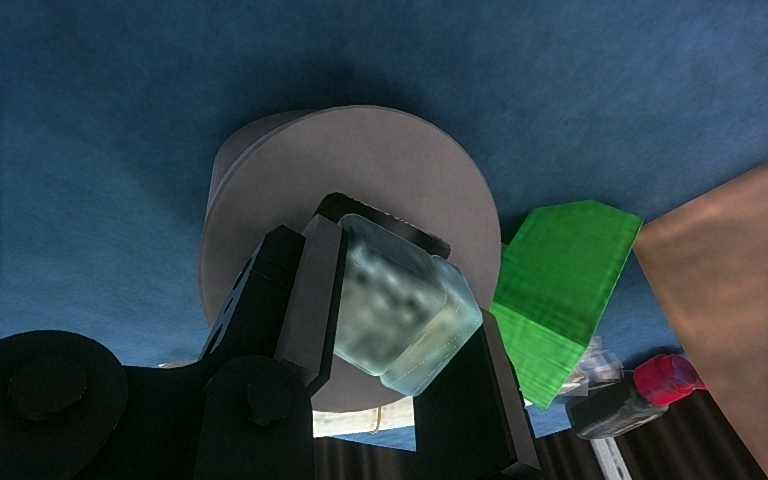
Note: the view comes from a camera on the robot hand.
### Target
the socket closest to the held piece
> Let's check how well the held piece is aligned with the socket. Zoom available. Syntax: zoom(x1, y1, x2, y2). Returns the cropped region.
zoom(240, 140, 530, 430)
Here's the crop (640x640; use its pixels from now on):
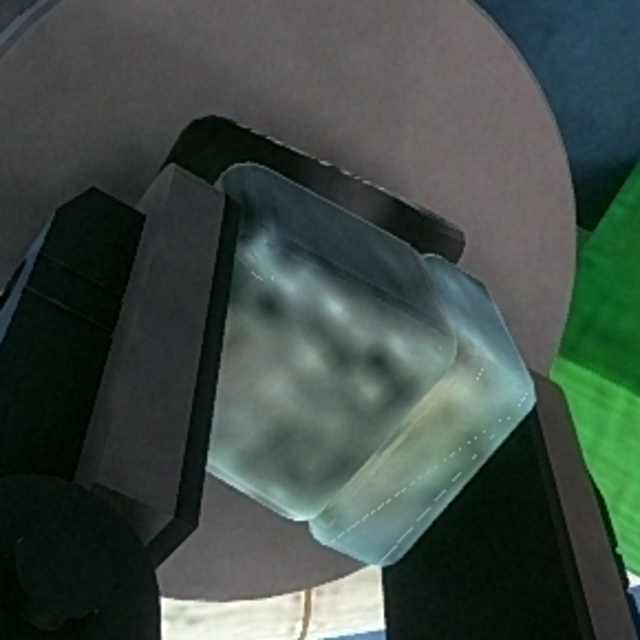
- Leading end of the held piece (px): [304, 300]
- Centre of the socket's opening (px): [282, 283]
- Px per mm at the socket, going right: 8.5
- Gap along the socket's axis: 6.8 mm
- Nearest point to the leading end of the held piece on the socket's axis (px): [302, 299]
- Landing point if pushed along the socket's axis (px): [284, 284]
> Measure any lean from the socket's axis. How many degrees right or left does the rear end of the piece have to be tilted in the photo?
12.3° right.
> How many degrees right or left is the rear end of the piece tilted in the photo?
12.3° left.
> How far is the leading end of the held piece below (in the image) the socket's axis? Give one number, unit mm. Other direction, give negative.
0.1
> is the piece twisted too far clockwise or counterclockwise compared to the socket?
clockwise
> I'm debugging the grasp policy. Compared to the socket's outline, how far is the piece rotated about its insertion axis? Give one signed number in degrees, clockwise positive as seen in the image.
3.2°
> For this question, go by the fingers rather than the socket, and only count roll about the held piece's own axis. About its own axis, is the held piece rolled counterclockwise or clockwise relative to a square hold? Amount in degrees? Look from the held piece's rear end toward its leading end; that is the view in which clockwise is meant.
Clockwise, 1.3°
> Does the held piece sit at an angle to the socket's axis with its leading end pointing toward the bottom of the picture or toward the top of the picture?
Up
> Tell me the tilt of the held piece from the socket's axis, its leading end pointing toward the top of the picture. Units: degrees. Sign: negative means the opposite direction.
13.1
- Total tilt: 18.1°
